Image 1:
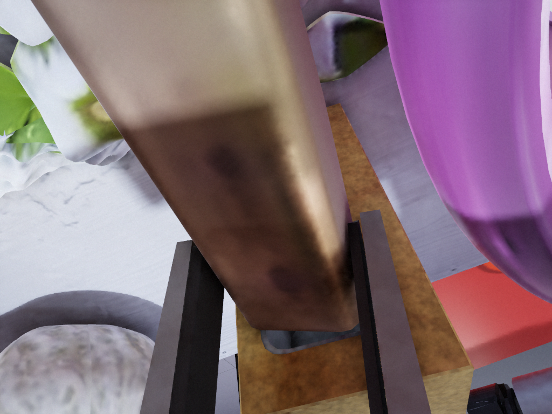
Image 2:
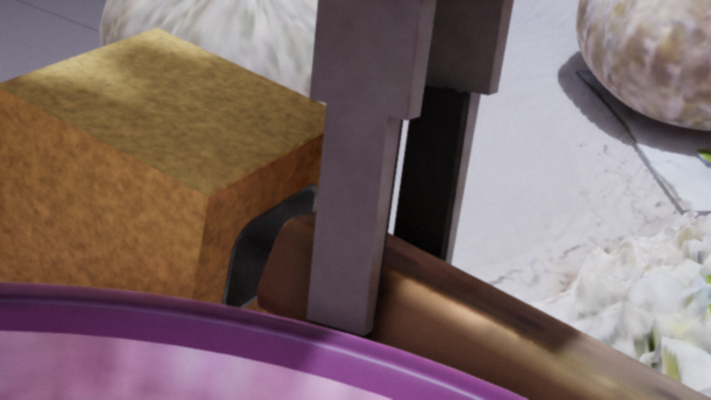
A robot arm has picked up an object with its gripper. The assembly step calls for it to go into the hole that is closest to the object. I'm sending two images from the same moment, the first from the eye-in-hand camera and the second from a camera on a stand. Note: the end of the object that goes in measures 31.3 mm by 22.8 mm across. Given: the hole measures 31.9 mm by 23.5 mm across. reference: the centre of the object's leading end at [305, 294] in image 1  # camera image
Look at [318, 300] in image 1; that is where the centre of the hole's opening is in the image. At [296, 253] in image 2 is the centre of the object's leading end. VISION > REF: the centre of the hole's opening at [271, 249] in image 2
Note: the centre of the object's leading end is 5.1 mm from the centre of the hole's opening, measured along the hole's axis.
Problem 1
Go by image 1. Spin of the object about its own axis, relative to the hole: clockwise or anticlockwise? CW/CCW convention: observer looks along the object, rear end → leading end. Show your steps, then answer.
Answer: Across its leading end, its midline runs from [253, 294] to [363, 294]
Matched to the hole, that would run from [251, 309] to [361, 278]
So it's rolled about 17° clockwise
Final answer: Clockwise
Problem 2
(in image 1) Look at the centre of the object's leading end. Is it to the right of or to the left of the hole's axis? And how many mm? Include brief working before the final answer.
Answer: Leading end at [305, 294], hole at [318, 300]
Gap along the axis ≈ 5.1 mm
Pushed straight in, it lands at [309, 303]
Its miss has a component of 9.1 px to the left
Scale that way ≈ 3.56 px/mm
Offset = 9.1 / 3.56 = 2.6 mm
Final answer: Left, 2.6 mm
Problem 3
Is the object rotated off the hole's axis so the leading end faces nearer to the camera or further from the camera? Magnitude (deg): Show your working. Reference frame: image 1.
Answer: If it were straight, the object would be seen about 34° from end-on
It's seen about 35° from end-on
Its rear end leans 35 - 34 = 1° further from the camera, so its leading end points nearer to the camera
Final answer: Nearer, 1°
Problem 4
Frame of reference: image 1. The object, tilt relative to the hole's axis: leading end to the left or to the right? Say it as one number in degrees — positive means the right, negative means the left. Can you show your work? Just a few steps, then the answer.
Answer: Leading end at [305, 294]
50 mm back along its center line: [240, 149]
If it were straight, that would be at [243, 150]
The difference has a component of 2.4 px to the left
At about 5.44 px/mm, that's 2.4 / 5.44 = 0.4 mm
Its rear end leans asin(0.4 / 50) = 0° that way
Final answer: 0
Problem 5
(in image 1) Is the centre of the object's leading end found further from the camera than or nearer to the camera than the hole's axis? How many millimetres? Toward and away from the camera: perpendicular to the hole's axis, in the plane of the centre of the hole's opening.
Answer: 0.0 mm
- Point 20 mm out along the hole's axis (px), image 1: [301, 258]
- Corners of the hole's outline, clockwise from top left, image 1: [260, 281], [361, 252], [388, 323], [268, 354]
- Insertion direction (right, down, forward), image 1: [0.28, 0.68, 0.68]
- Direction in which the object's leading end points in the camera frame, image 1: [0.29, 0.69, 0.67]
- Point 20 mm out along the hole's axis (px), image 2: [344, 287]
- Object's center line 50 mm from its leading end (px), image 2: [488, 354]
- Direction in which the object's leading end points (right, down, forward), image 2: [-0.84, -0.42, 0.34]
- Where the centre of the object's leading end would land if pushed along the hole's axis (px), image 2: [277, 243]
